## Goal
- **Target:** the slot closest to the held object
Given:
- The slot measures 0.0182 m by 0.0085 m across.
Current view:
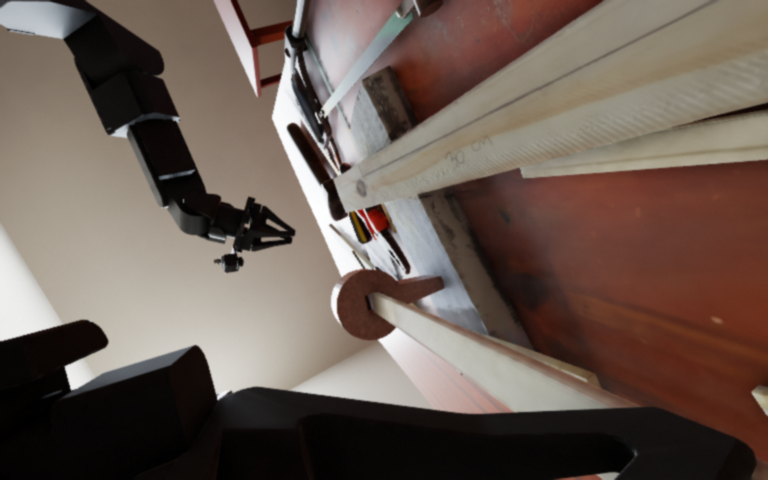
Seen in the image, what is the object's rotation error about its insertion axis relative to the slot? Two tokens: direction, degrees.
clockwise 10
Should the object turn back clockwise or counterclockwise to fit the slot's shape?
counterclockwise
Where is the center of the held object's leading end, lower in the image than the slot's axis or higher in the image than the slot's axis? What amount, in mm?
Higher, 2.2 mm
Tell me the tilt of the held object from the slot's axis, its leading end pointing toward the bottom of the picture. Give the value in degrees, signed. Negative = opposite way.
-1
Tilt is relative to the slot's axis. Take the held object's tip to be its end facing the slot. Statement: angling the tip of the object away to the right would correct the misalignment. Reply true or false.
false
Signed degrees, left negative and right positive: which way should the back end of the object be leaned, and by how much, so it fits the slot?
+2°
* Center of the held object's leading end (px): (376,301)
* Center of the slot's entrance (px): (371,304)
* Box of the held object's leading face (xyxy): [371, 292, 380, 311]
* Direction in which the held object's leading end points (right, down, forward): [-0.22, 0.06, 0.97]
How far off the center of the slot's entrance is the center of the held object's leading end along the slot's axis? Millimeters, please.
Unclear when looking along the axis: probably 0 to 6 mm. A look from the side would help.
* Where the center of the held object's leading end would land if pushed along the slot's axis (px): (376,301)
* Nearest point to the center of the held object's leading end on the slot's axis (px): (371,304)
